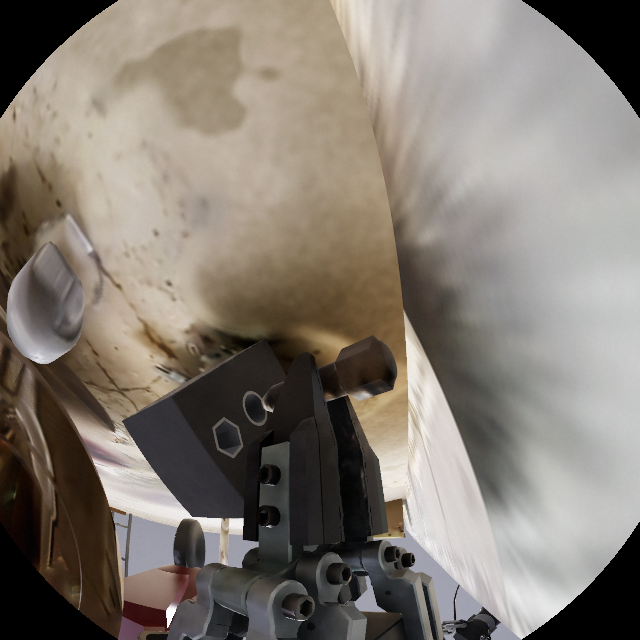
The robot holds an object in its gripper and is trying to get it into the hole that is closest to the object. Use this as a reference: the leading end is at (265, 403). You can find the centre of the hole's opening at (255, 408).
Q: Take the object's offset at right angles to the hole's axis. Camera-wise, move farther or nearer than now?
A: Farther

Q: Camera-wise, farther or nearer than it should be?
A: Nearer

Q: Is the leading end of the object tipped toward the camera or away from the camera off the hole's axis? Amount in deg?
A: Away, 10°

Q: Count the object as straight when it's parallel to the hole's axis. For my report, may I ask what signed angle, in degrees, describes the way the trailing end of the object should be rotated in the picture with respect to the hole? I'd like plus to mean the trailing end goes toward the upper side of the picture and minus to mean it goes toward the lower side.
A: +2°

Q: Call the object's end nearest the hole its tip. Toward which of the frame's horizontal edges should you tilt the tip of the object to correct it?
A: Toward the bottom edge

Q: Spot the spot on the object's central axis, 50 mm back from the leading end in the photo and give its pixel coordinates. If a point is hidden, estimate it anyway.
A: (377, 364)

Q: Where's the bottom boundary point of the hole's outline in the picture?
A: (261, 422)

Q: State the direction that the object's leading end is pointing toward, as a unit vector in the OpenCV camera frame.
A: [-0.80, 0.41, 0.45]

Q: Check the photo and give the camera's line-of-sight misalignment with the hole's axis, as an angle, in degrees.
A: 53°

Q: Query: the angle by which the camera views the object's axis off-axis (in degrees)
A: 45°

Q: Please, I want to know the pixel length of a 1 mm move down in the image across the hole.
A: 2.2

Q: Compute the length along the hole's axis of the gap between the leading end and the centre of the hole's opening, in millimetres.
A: 10.5 mm

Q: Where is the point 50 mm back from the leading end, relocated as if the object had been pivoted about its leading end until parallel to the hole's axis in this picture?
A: (381, 355)

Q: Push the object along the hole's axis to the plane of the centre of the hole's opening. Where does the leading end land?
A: (247, 410)
